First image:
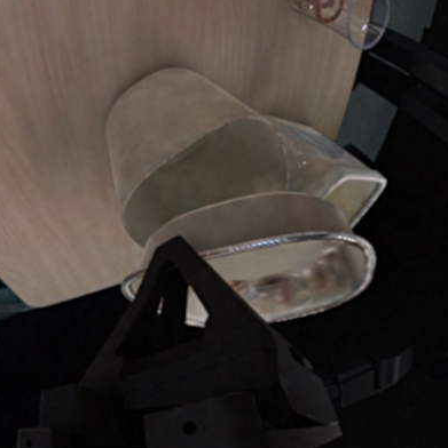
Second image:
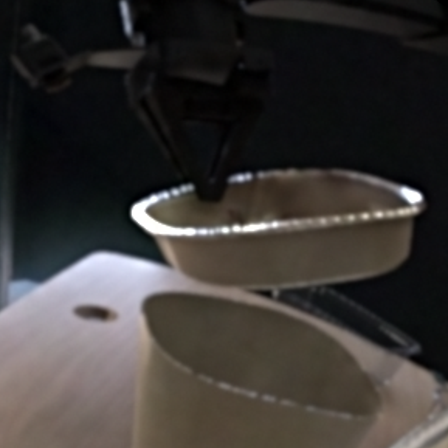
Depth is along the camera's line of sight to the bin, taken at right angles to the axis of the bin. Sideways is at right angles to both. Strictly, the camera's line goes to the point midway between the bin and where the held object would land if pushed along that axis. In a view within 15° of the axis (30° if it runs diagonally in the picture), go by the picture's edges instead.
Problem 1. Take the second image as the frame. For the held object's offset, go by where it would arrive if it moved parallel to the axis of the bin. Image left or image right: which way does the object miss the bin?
Image left
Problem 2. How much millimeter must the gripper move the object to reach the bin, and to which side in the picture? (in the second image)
4 mm to the right
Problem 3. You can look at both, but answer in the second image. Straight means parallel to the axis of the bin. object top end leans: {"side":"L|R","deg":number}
{"side":"L","deg":24}
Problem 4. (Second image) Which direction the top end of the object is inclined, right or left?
It is inclined to the left.
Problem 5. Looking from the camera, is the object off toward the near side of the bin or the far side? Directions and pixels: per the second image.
Far side
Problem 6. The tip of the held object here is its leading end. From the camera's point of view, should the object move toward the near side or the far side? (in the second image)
Toward the near side.
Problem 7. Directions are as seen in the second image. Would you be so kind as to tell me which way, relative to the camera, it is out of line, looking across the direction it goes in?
Away from the camera
